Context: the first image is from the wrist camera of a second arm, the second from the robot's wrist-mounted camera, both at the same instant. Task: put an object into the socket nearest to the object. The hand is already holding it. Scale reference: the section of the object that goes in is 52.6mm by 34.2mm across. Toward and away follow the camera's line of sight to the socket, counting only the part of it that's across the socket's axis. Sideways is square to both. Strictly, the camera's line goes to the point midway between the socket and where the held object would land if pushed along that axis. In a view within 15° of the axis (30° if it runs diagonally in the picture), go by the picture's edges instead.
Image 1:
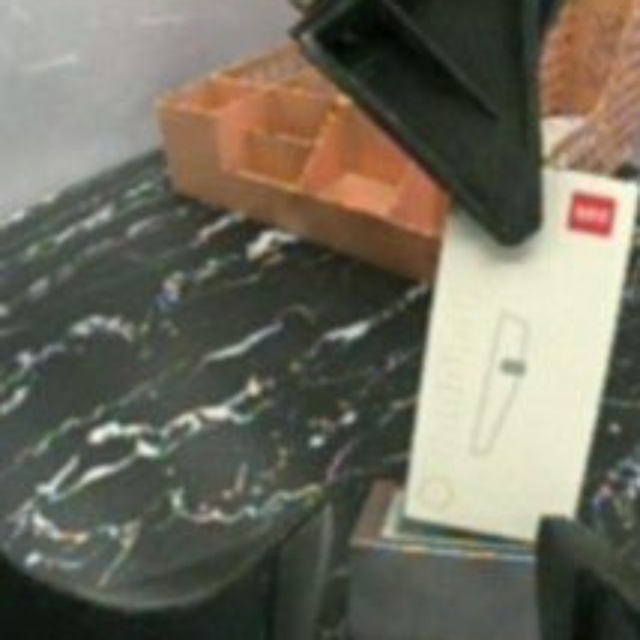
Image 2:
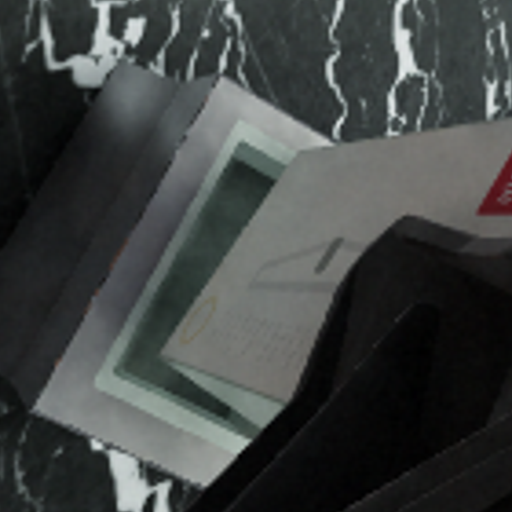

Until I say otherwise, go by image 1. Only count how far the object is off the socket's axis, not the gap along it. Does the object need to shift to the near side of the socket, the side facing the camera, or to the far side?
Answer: far
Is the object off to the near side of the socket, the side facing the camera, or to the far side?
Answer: near
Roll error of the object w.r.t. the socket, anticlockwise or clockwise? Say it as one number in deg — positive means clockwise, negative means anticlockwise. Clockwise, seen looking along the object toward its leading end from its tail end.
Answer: 8
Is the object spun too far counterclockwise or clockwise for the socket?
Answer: Clockwise
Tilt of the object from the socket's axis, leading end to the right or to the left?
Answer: Left
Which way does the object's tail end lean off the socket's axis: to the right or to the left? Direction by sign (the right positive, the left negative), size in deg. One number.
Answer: 3
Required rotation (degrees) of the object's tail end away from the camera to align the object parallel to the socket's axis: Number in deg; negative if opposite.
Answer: 1
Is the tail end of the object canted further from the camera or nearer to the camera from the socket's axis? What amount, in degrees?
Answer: Nearer, 1 deg
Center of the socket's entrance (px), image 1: x=477, y=519
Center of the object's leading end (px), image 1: x=489, y=512
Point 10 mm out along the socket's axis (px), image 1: x=480, y=493
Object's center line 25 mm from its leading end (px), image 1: x=502, y=443
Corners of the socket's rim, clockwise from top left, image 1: x=404, y=493, x=548, y=505, x=562, y=548, x=393, y=534
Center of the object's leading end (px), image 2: x=291, y=293
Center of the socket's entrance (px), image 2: x=250, y=291
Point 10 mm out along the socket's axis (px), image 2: x=264, y=296
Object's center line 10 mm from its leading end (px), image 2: x=308, y=296
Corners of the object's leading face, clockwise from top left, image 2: x=298, y=148, x=410, y=237, x=283, y=443, x=156, y=356
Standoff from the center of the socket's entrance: 6 mm
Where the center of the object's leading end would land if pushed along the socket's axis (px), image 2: x=282, y=290
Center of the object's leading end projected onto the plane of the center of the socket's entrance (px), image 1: x=487, y=528
